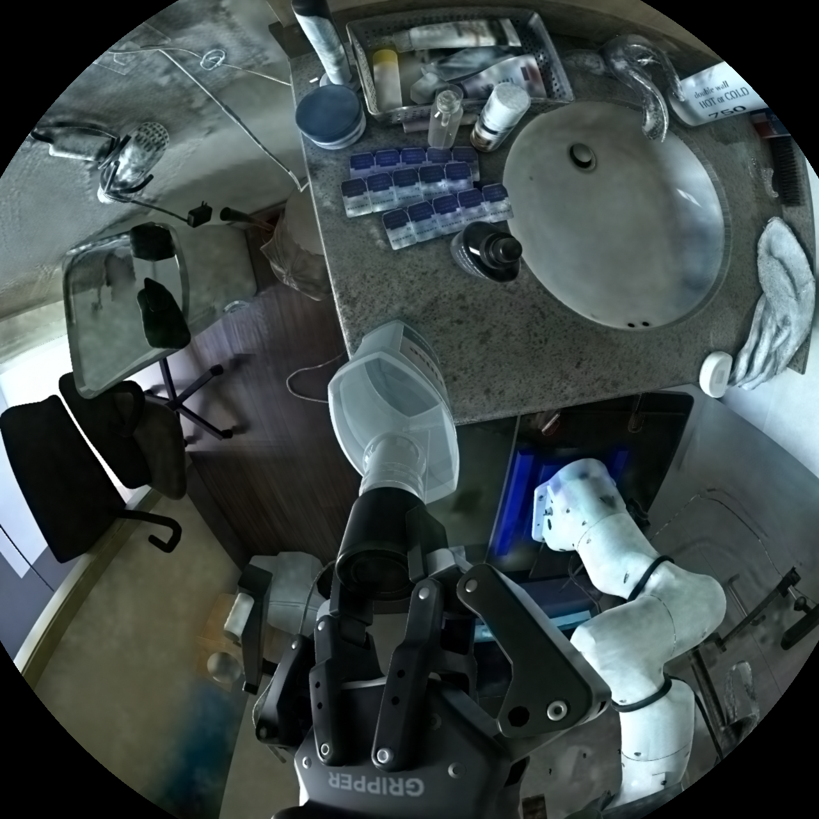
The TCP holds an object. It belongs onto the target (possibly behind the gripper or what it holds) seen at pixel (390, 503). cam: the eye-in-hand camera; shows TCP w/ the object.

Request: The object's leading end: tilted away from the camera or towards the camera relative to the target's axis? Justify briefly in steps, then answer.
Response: Leading end at [390, 517]
30 mm back along its center line: [384, 559]
If it were straight, that would be at [386, 562]
The difference has a component of 2.6 px towards the camera
At about 1.28 px/mm, that's 2.6 / 1.28 = 2.0 mm
Its back end leans asin(2.0 / 30) = 4° that way, so its leading end points away from the camera
Answer: Away
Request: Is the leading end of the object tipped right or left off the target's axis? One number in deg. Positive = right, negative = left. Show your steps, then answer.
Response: Leading end at [390, 517]
30 mm back along its center line: [384, 559]
If it were straight, that would be at [386, 562]
The difference has a component of 2.1 px left
At about 2.2 px/mm, that's 2.1 / 2.2 = 1.0 mm
Its back end leans asin(1.0 / 30) = 2° that way, so its leading end points right
Answer: 2
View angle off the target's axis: 43°
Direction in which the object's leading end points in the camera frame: [0.04, -0.37, 0.93]
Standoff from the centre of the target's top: 9.3 mm
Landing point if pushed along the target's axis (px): [391, 505]
